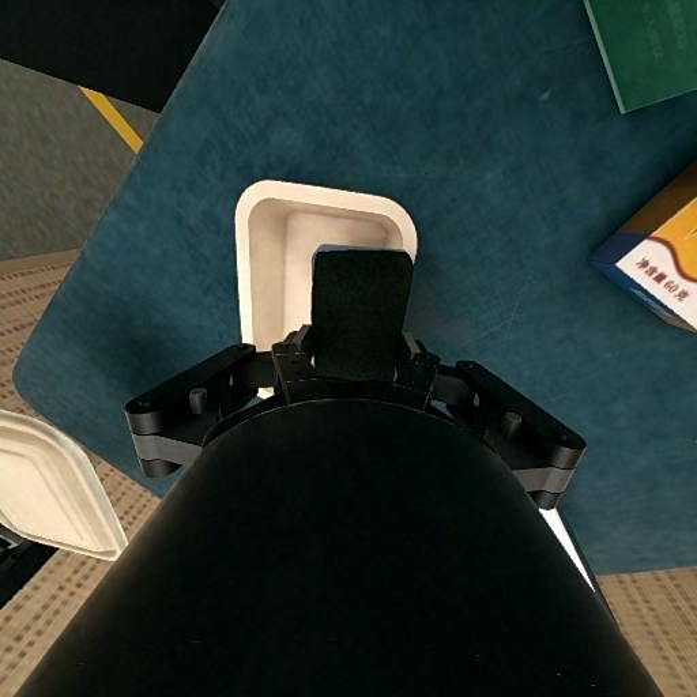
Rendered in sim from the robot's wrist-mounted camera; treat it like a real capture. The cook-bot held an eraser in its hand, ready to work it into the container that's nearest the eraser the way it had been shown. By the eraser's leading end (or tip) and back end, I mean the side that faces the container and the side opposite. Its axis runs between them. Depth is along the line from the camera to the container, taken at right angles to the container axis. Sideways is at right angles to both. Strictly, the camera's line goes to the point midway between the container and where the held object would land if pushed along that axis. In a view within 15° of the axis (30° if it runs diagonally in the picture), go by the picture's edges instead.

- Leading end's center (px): (356, 327)
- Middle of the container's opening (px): (315, 322)
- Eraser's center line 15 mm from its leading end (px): (355, 339)
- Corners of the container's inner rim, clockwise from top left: (246, 190), (409, 218), (362, 414), (254, 389)
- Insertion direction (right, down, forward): [0.17, -0.48, 0.86]
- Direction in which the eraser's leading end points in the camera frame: [0.05, -0.57, 0.82]
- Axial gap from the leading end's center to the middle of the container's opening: 11.3 mm
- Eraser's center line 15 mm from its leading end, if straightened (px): (352, 337)
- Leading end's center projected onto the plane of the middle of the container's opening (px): (358, 320)

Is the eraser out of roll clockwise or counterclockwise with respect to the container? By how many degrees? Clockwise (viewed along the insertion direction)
4° counterclockwise

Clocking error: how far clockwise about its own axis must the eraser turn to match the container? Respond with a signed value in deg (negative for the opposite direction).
4

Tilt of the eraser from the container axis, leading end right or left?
Left

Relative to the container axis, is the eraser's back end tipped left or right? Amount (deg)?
8° right

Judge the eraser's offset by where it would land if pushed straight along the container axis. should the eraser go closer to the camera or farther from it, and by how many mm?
farther from the camera, 17.6 mm

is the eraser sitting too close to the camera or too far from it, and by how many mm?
too close to the camera, 17.6 mm

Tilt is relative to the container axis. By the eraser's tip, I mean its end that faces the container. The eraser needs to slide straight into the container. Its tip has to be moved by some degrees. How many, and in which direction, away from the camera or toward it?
2 degrees, away from the camera.

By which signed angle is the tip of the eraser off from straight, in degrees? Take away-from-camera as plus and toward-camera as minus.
-2°

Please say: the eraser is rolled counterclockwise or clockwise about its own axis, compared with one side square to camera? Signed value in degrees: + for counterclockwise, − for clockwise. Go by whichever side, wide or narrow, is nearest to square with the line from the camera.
-2

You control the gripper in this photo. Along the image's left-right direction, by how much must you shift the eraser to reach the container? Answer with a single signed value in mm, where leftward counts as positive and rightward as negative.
+27.4 mm

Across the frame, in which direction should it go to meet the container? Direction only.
left
